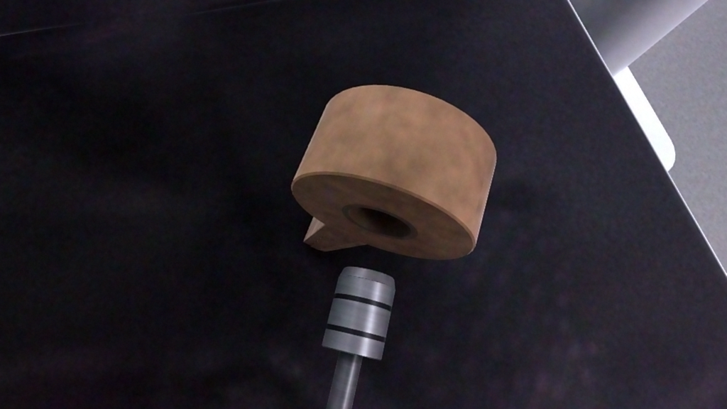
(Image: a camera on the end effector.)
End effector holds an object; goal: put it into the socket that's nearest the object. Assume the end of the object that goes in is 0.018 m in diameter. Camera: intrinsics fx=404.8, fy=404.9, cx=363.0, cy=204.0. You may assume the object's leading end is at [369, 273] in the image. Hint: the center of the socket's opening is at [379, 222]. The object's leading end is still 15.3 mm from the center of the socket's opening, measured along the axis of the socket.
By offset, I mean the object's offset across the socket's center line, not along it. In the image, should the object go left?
Yes
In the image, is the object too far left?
No
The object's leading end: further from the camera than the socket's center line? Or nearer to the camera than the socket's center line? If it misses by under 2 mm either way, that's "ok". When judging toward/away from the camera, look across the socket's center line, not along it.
further
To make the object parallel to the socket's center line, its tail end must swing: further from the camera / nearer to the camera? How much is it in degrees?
nearer, 2°
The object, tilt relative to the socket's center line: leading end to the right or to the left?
left
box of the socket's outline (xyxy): [348, 207, 411, 236]
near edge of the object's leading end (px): [370, 269]
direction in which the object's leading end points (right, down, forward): [0.22, -0.92, 0.32]
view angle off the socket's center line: 72°
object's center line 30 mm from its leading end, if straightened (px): [335, 371]
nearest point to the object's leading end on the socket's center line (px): [363, 268]
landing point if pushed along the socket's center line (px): [383, 229]
